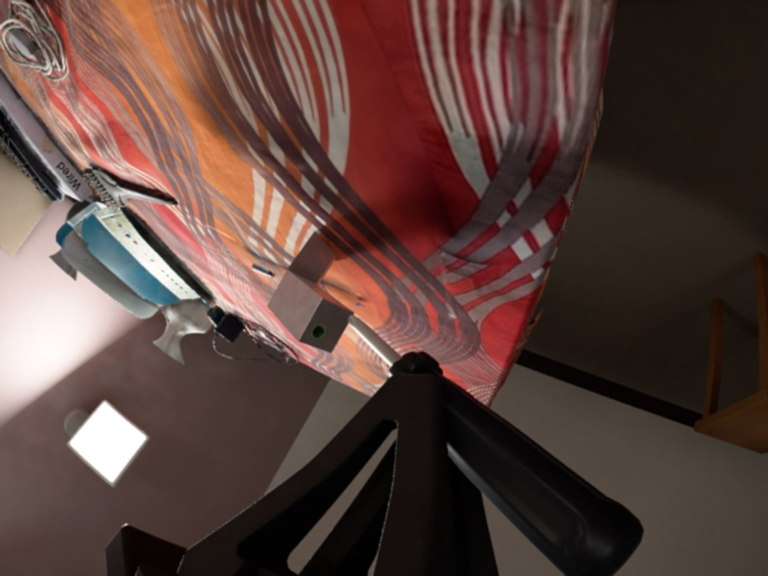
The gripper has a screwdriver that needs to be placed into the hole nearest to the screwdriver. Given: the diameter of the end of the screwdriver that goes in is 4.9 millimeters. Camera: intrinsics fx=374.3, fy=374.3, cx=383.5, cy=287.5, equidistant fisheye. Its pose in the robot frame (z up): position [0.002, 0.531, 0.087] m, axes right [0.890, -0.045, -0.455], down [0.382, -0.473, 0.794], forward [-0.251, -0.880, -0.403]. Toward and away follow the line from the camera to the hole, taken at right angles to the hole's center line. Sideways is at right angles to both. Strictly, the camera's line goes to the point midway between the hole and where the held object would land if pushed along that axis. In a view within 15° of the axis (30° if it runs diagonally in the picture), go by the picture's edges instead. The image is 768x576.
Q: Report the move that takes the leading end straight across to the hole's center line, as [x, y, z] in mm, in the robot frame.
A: [-1.8, -4.9, 12.4]
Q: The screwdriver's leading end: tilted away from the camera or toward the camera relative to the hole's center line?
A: away
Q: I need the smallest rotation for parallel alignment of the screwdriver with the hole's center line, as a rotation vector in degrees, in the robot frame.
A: [0, 5, -7]
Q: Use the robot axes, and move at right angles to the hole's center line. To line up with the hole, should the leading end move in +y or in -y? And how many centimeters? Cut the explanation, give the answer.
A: -y, 0.49 cm
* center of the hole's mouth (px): [318, 331]
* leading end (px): [350, 316]
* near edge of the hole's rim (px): [314, 328]
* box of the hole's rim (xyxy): [312, 325, 324, 337]
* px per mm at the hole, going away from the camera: 1.8
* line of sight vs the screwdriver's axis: 33.4 degrees
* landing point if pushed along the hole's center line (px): [334, 305]
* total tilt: 8.4 degrees
